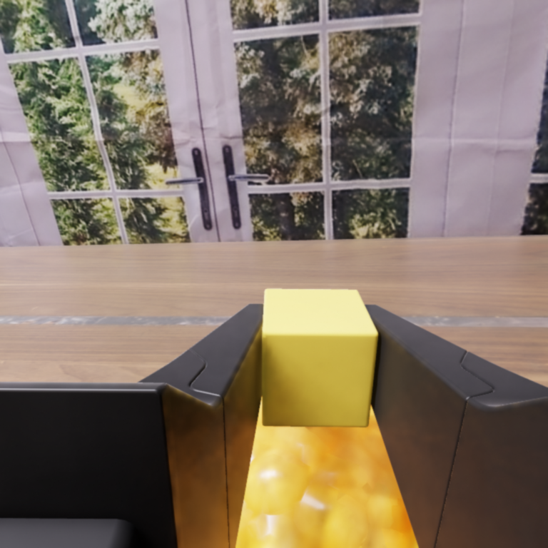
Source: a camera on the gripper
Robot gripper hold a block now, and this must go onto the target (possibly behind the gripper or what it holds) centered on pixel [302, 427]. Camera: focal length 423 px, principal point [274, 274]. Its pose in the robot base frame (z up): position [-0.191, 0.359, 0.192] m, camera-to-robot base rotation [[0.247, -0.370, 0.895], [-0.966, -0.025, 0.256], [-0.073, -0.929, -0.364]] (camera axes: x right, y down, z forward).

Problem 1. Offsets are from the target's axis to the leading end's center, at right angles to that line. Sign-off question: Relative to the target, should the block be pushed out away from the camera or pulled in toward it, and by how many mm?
Out away from the camera, 6.7 mm

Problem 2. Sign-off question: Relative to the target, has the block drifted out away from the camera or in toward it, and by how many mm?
In toward the camera, 6.7 mm

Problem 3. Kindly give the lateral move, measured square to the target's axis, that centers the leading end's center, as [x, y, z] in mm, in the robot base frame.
[6.0, 4.1, 0.0]

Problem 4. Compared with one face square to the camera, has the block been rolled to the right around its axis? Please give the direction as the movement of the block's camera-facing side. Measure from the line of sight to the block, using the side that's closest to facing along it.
Yes

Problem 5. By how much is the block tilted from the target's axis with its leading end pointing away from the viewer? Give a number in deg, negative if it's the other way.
-1

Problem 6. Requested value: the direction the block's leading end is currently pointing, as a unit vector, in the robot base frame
[-0.04, 0.08, -1.00]

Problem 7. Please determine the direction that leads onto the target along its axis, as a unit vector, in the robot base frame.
[0.00, 0.00, -1.00]

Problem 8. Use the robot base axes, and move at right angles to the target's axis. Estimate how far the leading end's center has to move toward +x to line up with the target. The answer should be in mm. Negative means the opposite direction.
6.0
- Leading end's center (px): [311, 395]
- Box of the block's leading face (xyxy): [261, 368, 369, 428]
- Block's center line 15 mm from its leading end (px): [313, 343]
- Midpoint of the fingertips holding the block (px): [304, 323]
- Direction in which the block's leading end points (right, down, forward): [-0.01, 0.94, 0.35]
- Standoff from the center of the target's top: 16.4 mm
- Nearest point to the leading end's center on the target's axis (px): [299, 379]
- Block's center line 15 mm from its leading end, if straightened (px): [308, 344]
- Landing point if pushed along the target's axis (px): [313, 445]
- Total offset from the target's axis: 7.3 mm
